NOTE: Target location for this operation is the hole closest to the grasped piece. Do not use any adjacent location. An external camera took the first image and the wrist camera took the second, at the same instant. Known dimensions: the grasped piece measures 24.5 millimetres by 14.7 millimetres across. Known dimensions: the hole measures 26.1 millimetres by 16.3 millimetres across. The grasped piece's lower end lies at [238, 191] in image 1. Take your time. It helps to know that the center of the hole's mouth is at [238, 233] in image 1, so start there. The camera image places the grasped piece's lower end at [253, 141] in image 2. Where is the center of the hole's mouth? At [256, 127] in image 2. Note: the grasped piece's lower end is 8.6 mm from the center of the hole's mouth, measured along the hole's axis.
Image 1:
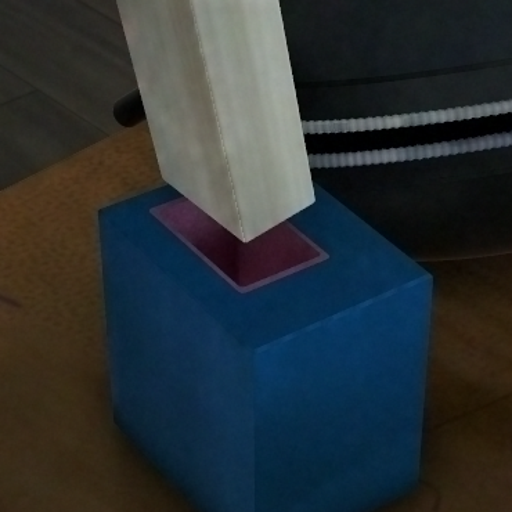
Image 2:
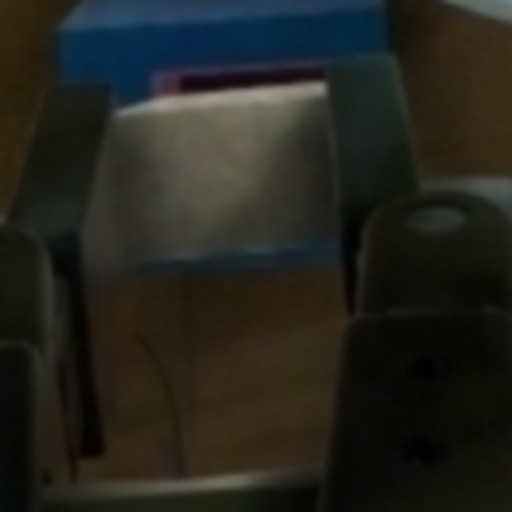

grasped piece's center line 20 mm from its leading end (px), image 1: [216, 93]
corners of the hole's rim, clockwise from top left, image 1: [155, 212], [235, 182], [322, 254], [241, 288]
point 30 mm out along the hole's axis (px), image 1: [235, 79]
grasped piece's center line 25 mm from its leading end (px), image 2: [246, 151]
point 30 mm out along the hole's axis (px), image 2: [245, 179]
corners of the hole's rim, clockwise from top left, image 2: [160, 77], [343, 64], [352, 177], [170, 189]
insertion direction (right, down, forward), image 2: [0.04, -0.10, 0.99]
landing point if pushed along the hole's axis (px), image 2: [256, 128]
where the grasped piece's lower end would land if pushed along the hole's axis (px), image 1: [238, 232]
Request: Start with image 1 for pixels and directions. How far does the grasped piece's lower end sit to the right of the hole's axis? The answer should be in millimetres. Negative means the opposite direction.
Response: 0
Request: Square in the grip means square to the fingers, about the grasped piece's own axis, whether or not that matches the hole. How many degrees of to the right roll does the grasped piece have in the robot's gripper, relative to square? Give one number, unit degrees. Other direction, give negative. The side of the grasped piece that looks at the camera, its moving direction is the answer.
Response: 1
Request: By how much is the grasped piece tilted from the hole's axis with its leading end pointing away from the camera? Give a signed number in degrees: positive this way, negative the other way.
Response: 4
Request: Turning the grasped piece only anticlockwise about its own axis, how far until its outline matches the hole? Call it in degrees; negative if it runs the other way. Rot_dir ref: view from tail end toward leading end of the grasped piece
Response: -1
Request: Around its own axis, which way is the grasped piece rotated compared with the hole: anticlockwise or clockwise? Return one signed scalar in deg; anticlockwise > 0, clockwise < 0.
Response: 1
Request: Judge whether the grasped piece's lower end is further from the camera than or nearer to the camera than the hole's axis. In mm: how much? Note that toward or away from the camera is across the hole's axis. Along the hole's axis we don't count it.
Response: 0 mm
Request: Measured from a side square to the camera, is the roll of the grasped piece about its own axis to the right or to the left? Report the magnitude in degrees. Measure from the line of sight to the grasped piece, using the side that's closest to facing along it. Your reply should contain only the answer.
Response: 28° right
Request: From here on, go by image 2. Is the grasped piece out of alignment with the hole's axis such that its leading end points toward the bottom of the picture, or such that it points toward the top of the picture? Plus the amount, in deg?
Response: 10° down
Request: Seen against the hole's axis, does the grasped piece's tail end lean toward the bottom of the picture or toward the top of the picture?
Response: up
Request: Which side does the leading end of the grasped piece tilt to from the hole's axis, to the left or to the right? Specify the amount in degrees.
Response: 1° left
